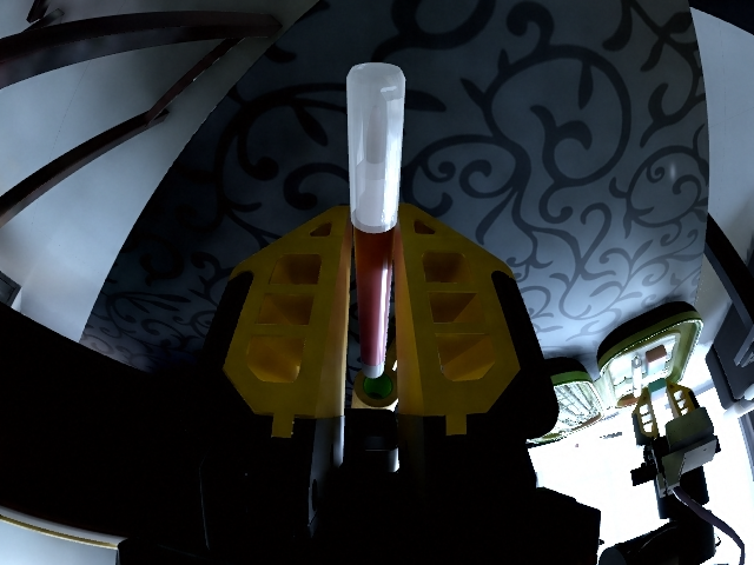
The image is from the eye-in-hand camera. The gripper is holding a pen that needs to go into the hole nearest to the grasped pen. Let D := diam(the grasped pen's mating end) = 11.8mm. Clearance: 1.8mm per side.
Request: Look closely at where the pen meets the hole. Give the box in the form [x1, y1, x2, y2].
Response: [310, 310, 430, 430]
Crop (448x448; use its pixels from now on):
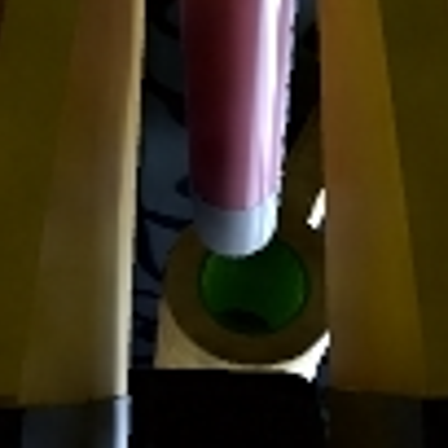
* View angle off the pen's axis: 24°
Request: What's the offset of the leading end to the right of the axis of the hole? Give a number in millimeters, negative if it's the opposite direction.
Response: -4.6
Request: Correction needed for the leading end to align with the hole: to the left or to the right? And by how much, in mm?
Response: 4.6 mm right
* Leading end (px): (234, 221)
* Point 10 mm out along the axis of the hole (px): (260, 257)
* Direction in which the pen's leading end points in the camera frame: [-0.01, 0.62, 0.78]
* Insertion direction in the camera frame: [-0.09, 0.63, 0.77]
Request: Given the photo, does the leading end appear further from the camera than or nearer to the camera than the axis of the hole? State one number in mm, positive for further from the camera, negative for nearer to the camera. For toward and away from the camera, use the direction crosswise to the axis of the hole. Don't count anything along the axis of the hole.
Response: -1.0
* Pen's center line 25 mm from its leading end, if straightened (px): (251, 135)
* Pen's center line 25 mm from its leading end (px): (235, 136)
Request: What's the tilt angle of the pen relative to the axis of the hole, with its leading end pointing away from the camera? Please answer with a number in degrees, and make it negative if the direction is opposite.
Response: 1
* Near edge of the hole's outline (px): (243, 329)
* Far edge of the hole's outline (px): (263, 237)
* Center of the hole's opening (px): (253, 282)
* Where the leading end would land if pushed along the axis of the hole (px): (222, 282)
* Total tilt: 4°
